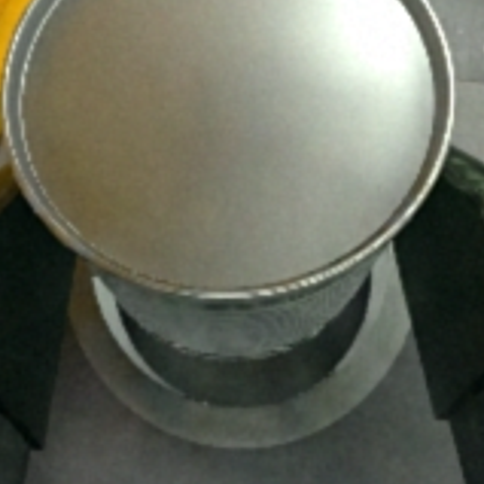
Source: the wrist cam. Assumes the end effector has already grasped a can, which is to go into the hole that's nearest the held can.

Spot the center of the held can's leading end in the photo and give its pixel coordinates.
(233, 202)

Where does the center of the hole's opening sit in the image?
(239, 236)

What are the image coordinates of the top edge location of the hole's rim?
(238, 100)

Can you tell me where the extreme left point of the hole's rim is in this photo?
(92, 237)

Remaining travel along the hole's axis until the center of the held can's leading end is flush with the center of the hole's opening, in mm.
Unclear when looking along the axis: probably 0 to 10 mm. A look from the side would settle it.

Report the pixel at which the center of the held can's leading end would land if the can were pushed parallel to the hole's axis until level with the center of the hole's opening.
(234, 211)

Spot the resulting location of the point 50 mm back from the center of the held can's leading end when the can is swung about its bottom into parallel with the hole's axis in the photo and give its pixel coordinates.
(225, 117)

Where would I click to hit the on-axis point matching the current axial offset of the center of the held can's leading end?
(238, 227)

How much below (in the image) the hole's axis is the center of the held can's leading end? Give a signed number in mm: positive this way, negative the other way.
-6

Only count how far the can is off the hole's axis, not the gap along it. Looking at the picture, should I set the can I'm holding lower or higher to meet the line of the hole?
lower

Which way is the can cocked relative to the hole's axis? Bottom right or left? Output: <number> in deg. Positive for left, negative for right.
+0.6

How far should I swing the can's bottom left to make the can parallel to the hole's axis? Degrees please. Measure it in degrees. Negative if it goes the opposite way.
-0.6

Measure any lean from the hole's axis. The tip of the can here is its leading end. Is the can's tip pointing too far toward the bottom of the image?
Yes

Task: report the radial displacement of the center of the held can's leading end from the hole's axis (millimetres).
6 mm
